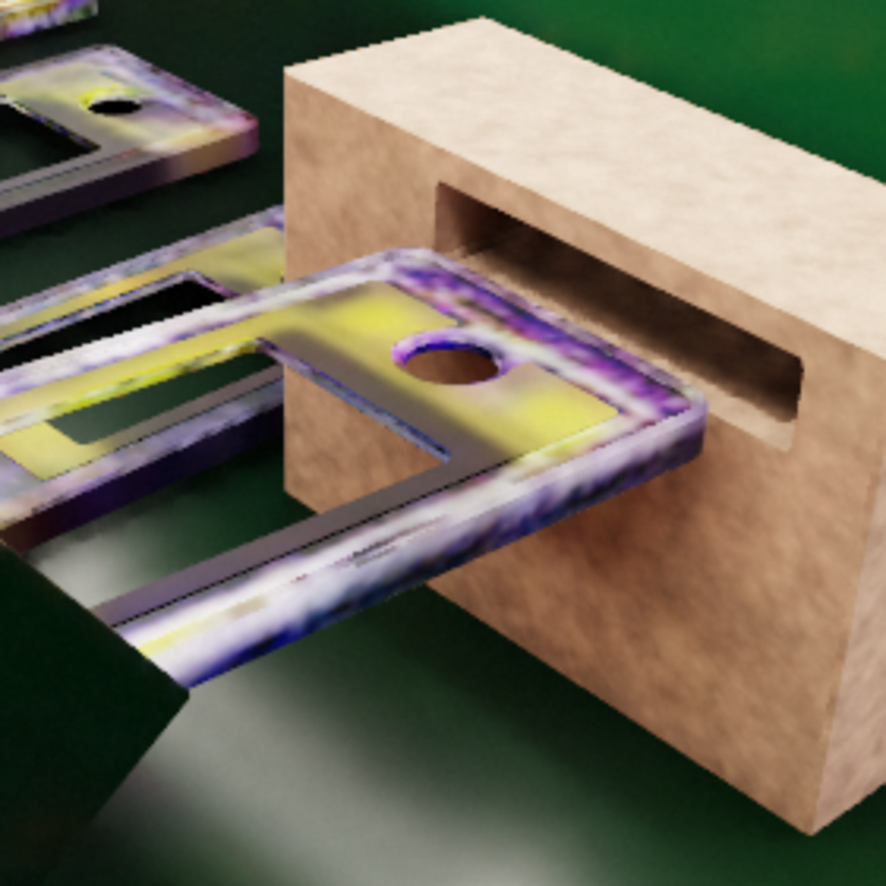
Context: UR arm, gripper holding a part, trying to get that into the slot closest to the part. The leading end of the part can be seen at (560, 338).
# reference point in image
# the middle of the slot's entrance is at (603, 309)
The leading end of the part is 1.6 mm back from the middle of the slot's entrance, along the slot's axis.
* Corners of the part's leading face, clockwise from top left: (424, 242), (719, 395), (712, 446), (422, 289)
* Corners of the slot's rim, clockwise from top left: (436, 178), (805, 359), (790, 454), (432, 266)
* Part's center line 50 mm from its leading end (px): (210, 469)
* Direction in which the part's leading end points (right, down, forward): [0.72, -0.33, 0.61]
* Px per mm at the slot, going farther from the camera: 5.8
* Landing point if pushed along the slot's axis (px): (570, 334)
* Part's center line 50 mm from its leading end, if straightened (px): (218, 477)
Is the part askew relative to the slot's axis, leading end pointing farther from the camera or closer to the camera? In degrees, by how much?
Closer, 1°
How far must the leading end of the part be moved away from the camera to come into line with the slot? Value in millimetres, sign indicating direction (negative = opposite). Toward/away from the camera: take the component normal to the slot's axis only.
-7
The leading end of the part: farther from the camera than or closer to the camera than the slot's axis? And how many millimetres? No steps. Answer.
Farther, 7 mm
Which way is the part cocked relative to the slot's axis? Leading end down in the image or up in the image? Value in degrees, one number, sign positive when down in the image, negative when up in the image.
1
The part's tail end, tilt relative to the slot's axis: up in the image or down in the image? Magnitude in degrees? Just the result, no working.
Up, 1°
